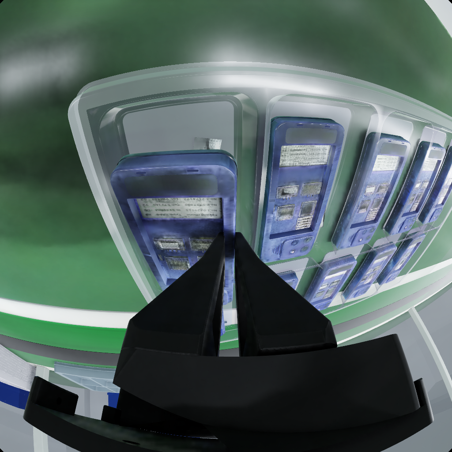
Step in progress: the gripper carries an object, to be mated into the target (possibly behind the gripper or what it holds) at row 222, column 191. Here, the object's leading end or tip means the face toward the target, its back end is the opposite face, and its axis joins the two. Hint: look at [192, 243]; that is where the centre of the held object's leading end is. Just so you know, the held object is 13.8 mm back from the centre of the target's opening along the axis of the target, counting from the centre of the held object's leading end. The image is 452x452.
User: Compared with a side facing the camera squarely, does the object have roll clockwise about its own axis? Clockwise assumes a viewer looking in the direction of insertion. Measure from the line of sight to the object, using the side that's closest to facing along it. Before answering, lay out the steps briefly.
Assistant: Across its leading end, its midline runs from [149, 242] to [238, 244]
Square to the camera, that would run from [148, 236] to [237, 250]
So it's rolled about 12° counterclockwise
=> no
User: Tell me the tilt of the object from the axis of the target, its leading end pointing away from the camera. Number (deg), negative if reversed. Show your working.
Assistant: If it were straight, the object would be seen about 46° from end-on
It's seen about 53° from end-on
Its back end leans 53 - 46 = 7° away from the camera, so its leading end points toward the camera
=> -7
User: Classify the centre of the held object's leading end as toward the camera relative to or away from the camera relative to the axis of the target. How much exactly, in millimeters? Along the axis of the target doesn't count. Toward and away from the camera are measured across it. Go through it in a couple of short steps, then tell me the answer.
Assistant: Leading end at [192, 243], target at [191, 222]
Gap along the axis ≈ 13.8 mm
Pushed straight in, it lands at [190, 228]
Its miss has a component of 6.2 px away from the camera
Scale that way ≈ 1.15 px/mm
Offset = 6.2 / 1.15 = 5.4 mm
=> away, 5.4 mm
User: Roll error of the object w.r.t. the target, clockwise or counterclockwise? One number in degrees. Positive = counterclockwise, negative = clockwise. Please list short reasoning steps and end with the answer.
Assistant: Across its leading end, its midline runs from [149, 242] to [238, 244]
Matched to the target, that would run from [149, 242] to [238, 244]
So it's rolled about 0°
=> 0
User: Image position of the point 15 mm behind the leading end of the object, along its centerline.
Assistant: [189, 263]
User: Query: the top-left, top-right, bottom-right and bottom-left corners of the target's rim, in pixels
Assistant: [93, 112], [260, 91], [246, 280], [158, 294]
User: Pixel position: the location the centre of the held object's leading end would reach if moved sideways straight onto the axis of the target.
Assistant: [192, 237]
